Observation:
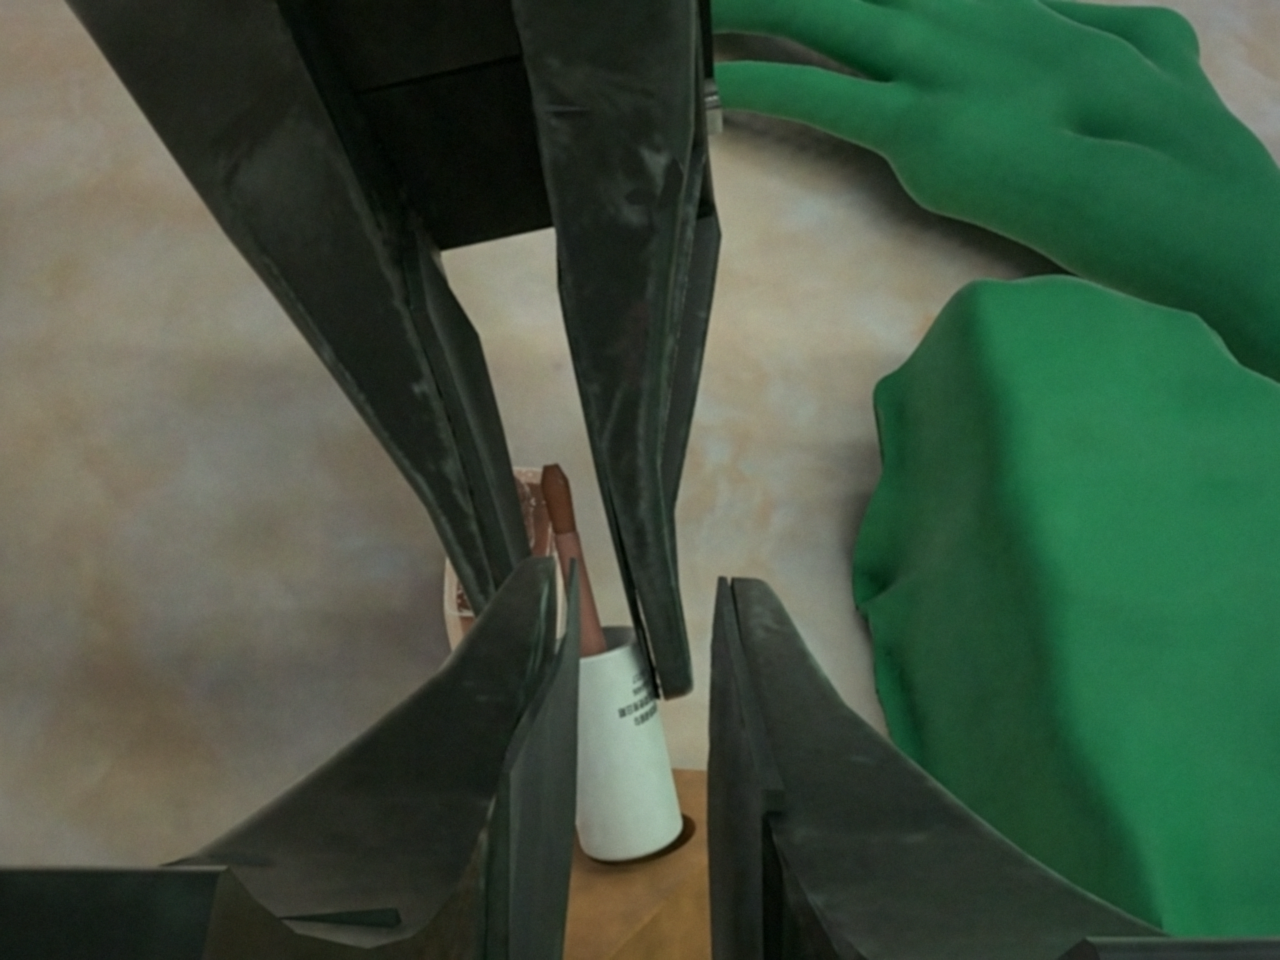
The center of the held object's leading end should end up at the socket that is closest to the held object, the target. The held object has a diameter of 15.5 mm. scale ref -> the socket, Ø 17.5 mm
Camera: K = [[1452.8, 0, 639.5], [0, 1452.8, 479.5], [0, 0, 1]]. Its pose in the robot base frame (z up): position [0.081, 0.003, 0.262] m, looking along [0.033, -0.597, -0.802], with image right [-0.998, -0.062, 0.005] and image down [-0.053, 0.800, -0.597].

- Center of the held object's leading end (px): (632, 838)
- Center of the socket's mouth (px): (640, 837)
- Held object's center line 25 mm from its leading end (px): (598, 682)
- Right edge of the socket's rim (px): (695, 823)
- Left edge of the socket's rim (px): (584, 851)
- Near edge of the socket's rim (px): (646, 862)
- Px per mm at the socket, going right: 6.5
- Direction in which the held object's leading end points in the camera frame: [0.20, 0.96, 0.19]
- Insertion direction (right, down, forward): [0.21, 0.96, 0.20]
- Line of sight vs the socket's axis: 65.2 degrees
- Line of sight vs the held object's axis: 65.7 degrees
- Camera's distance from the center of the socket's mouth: 22.9 cm
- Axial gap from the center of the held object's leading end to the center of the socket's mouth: 2 mm
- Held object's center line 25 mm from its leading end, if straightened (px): (596, 683)
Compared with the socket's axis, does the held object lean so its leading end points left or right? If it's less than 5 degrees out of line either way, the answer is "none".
none
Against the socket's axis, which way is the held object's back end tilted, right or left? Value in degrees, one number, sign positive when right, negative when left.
0.7
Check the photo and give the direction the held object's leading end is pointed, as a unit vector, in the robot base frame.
[-0.24, 0.65, -0.72]
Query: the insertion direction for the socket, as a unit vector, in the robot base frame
[-0.26, 0.64, -0.73]
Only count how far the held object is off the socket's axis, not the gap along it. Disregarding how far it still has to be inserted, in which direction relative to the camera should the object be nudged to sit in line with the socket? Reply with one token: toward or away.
away
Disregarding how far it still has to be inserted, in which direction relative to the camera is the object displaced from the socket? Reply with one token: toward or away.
toward
